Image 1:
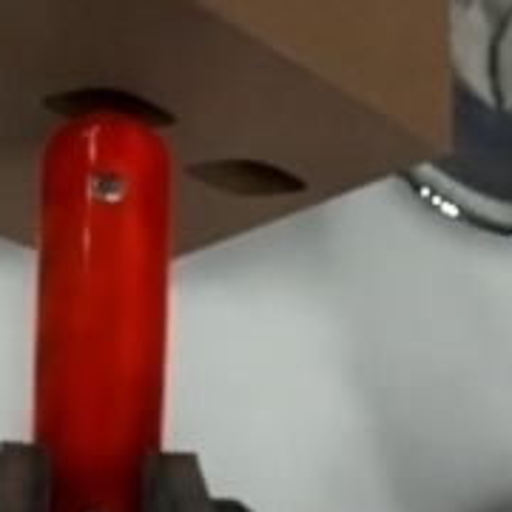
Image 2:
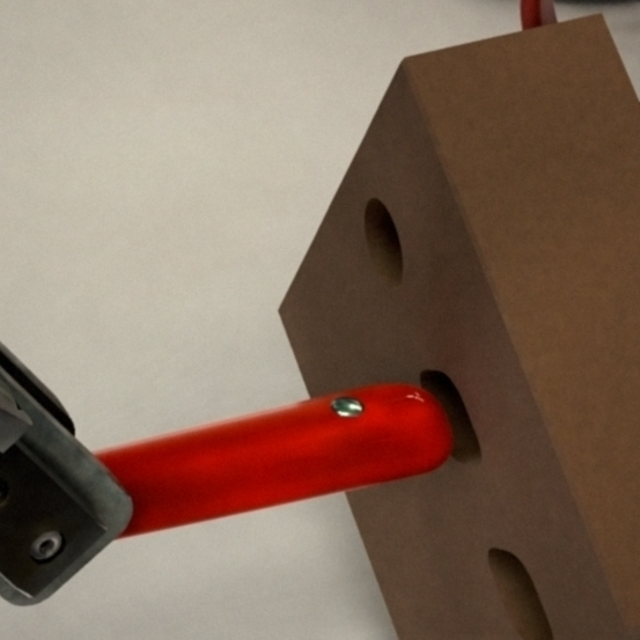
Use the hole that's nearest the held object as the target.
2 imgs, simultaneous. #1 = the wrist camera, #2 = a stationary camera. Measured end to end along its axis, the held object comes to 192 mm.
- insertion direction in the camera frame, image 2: [0.93, -0.23, 0.30]
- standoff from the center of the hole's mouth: 1.4 mm
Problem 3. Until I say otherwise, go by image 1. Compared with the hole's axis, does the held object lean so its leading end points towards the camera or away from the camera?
away
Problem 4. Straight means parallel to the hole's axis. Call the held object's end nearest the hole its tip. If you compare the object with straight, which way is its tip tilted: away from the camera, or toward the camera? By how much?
Away from the camera, 6.4 degrees
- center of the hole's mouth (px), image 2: (450, 417)
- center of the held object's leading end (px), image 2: (442, 418)
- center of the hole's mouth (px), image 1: (108, 111)
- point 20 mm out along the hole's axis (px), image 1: (91, 225)
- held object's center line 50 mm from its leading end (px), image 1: (97, 420)
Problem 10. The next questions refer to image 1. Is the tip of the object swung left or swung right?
It's swung left.
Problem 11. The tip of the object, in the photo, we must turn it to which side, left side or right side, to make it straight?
right
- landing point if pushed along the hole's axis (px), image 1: (109, 110)
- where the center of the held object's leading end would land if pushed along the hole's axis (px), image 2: (450, 416)
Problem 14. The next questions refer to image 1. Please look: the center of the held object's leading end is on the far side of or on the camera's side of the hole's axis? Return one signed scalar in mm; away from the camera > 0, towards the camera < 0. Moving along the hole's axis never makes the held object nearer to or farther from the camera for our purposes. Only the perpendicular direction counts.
-0.3
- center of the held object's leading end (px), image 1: (108, 117)
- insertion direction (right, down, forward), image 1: [0.15, -0.93, 0.35]
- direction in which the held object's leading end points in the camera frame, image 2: [0.88, -0.19, 0.44]
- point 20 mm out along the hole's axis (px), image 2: (325, 450)
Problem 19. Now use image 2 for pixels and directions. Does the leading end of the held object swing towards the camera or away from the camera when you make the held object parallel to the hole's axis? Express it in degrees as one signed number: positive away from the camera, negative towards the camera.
-8.4
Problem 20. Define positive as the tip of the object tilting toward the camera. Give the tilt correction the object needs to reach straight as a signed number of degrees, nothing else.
8.4
